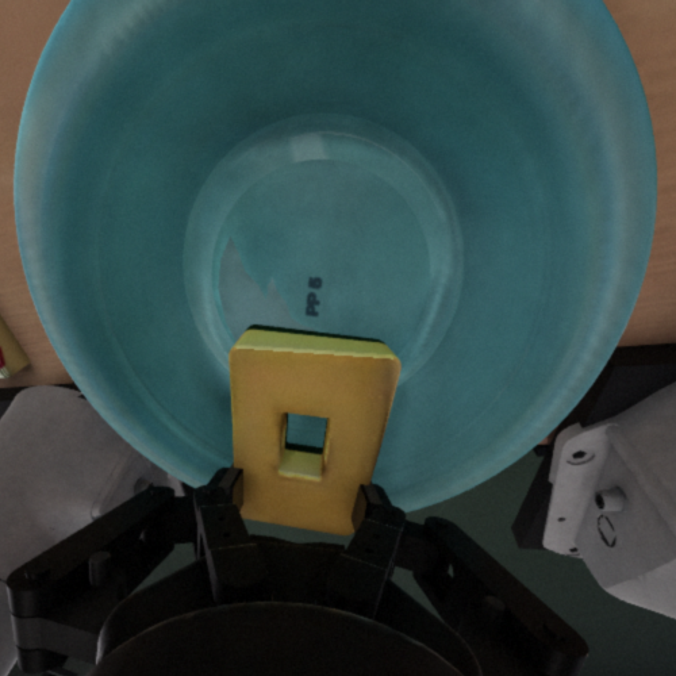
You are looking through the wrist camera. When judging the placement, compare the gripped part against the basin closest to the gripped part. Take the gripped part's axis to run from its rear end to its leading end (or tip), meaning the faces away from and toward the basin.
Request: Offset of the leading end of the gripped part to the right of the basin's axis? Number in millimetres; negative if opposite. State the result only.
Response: 11.0
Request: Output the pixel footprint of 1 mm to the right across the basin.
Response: 2.1
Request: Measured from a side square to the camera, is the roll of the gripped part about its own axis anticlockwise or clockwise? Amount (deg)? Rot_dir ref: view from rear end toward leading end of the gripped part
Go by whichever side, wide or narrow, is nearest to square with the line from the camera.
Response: 3 degrees anticlockwise
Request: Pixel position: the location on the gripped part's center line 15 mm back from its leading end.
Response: [304, 440]
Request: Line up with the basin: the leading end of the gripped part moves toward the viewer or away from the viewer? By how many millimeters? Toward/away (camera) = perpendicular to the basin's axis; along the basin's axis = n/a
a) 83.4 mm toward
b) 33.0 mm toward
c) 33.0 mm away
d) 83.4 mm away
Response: b
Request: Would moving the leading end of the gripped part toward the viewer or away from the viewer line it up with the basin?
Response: toward
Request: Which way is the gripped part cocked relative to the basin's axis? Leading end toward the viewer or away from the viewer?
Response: away
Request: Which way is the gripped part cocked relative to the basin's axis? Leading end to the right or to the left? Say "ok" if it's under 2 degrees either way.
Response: ok
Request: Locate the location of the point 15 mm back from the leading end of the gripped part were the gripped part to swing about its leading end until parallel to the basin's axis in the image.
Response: [303, 443]
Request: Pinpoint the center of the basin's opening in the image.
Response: [300, 356]
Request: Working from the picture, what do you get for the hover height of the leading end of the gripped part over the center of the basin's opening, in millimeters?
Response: 8.5
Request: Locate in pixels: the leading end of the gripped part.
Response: [307, 423]
